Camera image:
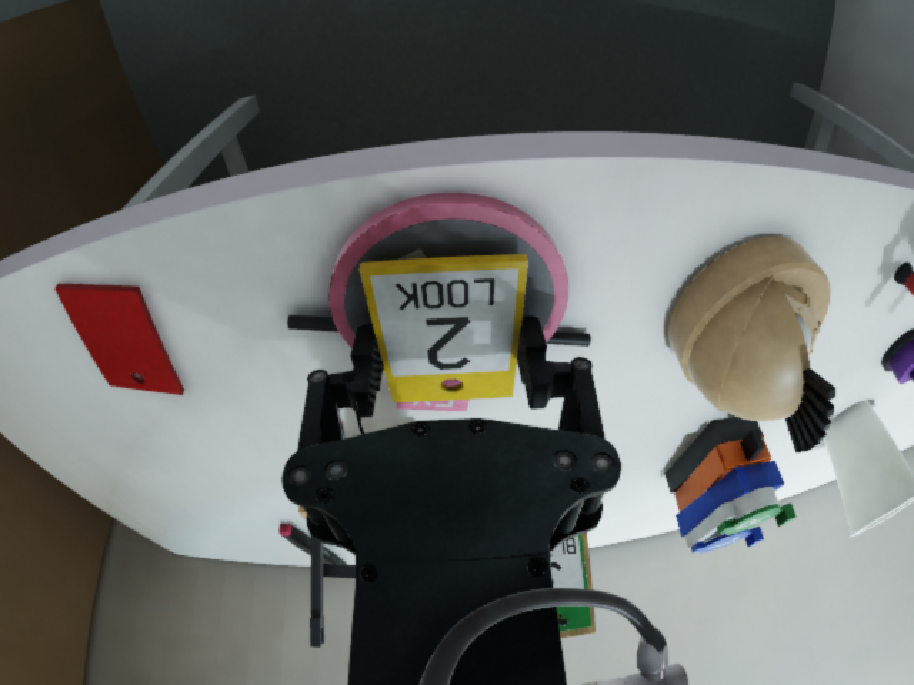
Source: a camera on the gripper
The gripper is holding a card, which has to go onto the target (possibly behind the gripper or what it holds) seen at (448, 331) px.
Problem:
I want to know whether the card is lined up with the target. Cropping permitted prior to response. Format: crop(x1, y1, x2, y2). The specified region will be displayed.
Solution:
crop(190, 0, 700, 510)
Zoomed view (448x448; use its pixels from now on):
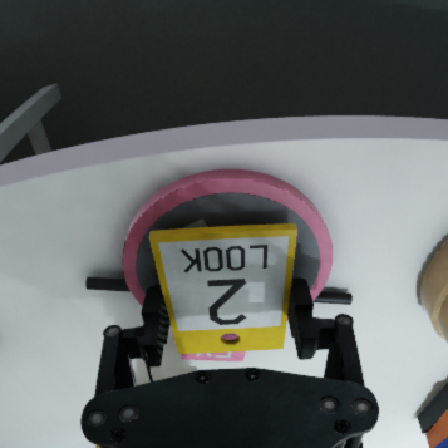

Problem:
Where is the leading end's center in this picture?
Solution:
[227, 295]

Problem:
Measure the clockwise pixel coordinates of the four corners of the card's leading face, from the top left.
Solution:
[150, 230], [295, 223], [282, 342], [178, 347]

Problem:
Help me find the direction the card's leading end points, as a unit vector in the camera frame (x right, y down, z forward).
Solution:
[-0.04, -0.75, 0.66]

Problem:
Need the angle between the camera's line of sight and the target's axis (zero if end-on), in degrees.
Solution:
46.2

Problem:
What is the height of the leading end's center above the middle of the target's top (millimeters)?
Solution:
8

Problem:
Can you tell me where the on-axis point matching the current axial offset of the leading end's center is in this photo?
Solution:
[227, 305]

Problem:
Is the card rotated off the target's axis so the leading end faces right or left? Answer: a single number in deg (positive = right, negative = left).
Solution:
1.0

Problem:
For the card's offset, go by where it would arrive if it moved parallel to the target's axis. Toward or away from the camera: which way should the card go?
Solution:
Away from the camera

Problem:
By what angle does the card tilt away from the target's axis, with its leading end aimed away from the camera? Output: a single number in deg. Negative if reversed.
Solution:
-1.3

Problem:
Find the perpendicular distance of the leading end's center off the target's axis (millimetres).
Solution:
6
